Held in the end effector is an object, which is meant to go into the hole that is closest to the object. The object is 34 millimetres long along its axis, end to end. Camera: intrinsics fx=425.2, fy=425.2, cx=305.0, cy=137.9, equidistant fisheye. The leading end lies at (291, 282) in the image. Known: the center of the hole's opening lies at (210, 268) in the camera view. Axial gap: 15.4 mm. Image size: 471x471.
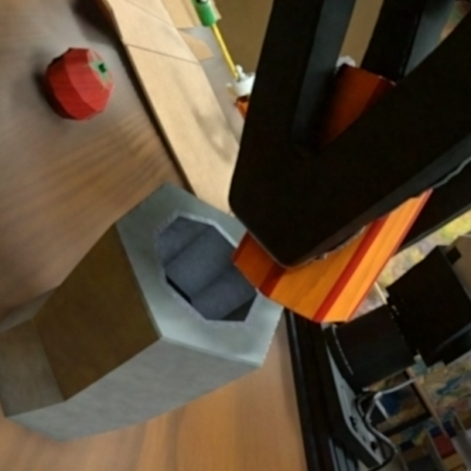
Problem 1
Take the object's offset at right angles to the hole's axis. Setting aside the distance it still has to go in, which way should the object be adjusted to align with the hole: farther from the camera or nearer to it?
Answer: Farther

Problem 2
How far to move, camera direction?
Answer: 4.5 mm away from the camera.

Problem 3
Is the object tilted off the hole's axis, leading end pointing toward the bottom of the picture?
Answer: Yes

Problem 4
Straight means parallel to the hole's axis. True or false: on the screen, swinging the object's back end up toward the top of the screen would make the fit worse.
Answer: True

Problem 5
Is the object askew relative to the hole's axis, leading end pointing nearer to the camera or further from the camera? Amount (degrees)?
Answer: Nearer, 11 degrees

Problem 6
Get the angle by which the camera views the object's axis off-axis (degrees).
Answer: 70 degrees

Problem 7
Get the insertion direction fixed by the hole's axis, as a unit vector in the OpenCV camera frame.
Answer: [-0.71, 0.63, 0.30]

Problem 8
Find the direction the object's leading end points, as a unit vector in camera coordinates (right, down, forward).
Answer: [-0.49, 0.87, 0.05]

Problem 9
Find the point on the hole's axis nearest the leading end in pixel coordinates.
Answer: (264, 224)

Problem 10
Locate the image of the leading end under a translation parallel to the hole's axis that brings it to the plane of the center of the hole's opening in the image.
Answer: (232, 321)
